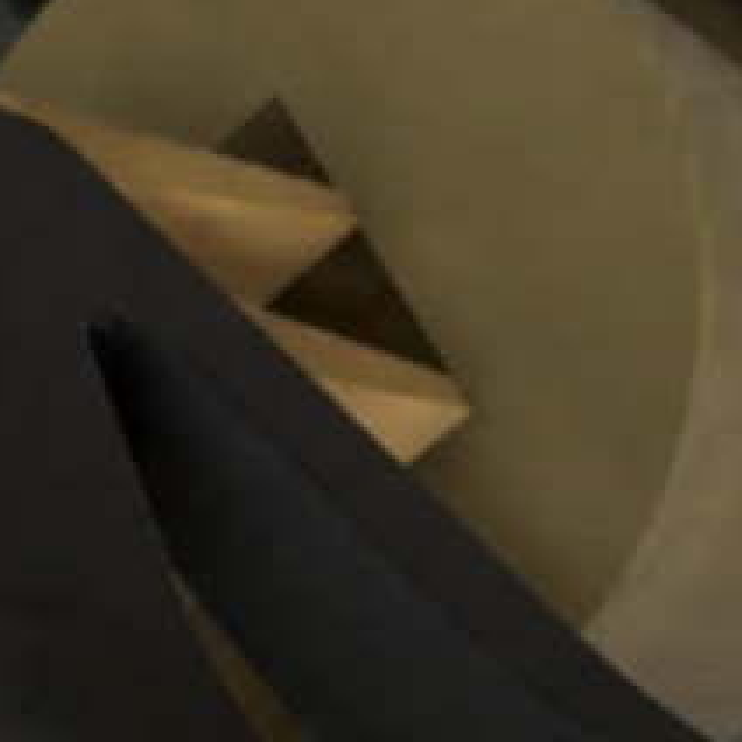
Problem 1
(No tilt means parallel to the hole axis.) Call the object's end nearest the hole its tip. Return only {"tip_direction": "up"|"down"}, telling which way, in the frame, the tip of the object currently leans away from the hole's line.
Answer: {"tip_direction": "up"}

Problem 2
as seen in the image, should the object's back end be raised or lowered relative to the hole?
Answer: it should be raised.

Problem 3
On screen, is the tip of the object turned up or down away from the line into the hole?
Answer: up

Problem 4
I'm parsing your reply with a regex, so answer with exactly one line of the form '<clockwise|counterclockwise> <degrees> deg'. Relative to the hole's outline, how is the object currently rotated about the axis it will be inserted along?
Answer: clockwise 2 deg

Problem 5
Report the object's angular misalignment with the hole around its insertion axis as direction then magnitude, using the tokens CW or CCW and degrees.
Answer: CW 2

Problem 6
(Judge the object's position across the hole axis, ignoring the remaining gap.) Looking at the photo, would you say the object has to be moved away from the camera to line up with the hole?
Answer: Yes

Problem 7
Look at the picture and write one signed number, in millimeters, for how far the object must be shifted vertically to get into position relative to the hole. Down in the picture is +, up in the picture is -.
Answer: -0.6 mm
